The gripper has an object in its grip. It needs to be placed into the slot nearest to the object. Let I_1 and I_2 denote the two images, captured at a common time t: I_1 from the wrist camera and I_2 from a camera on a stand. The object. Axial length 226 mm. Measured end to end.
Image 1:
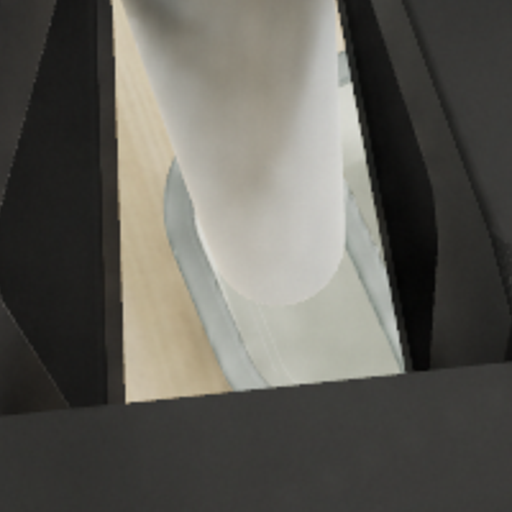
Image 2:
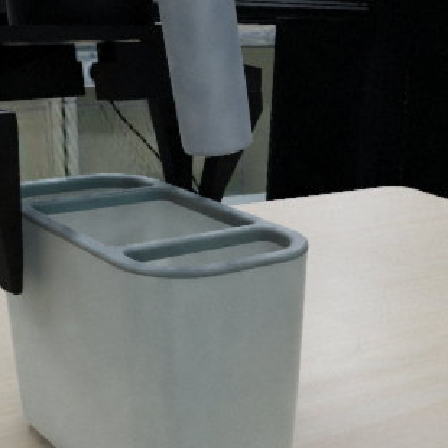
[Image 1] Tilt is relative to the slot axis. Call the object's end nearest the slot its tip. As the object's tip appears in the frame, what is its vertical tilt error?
Tip tilted down
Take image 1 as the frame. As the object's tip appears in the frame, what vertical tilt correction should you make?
Tip tilted up
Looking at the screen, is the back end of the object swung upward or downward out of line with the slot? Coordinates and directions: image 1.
upward
